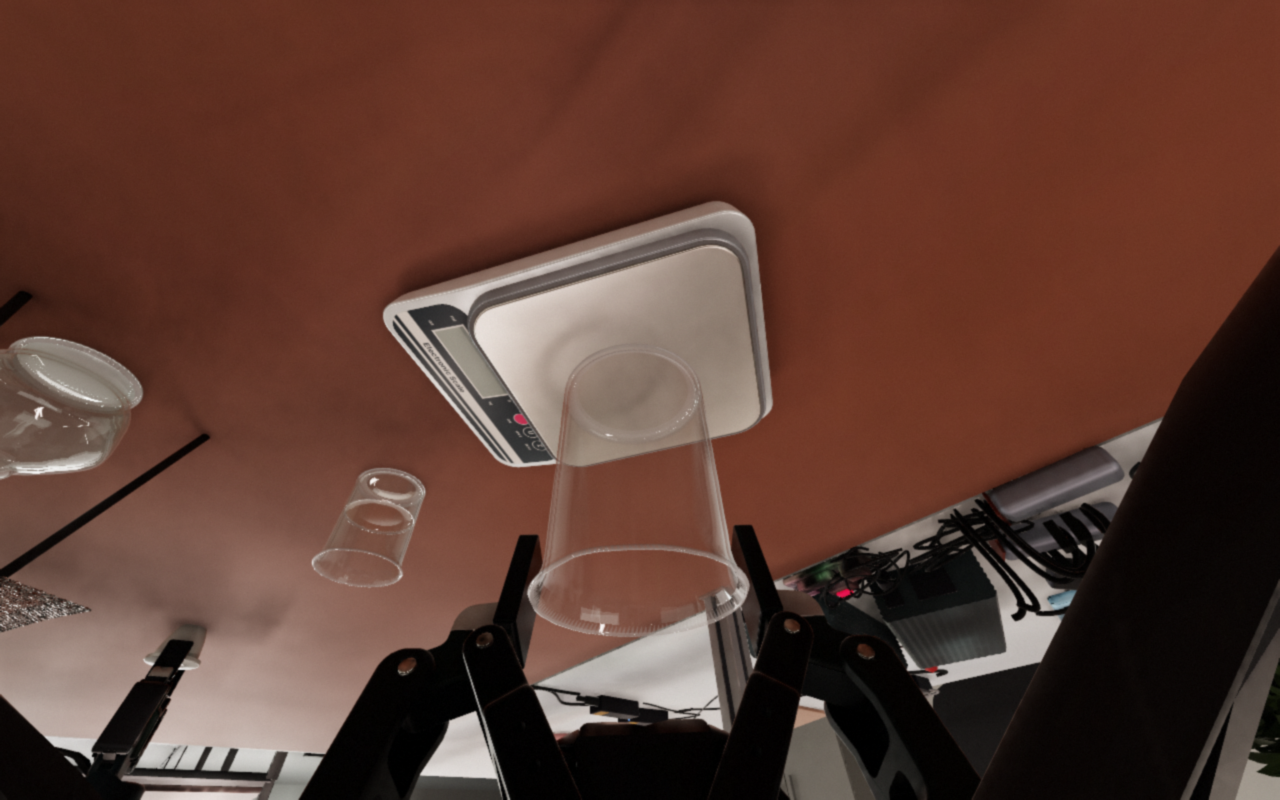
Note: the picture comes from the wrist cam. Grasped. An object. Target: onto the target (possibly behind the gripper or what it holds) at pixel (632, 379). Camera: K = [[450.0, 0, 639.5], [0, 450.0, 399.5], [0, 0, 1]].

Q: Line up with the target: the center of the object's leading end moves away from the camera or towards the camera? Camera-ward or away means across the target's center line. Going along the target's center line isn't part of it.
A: away
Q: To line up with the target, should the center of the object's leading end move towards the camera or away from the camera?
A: away
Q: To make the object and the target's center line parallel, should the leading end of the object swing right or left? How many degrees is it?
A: left, 1°
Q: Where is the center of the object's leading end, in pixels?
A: (633, 394)
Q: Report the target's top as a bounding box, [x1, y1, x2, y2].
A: [457, 234, 764, 471]
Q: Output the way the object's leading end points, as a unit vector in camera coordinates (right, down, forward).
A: [-0.03, -0.71, 0.71]
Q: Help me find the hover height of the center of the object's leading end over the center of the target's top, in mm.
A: 30 mm
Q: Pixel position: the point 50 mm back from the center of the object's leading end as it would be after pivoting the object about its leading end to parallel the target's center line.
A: (638, 478)
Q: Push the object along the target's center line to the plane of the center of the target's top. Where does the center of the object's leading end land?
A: (630, 356)
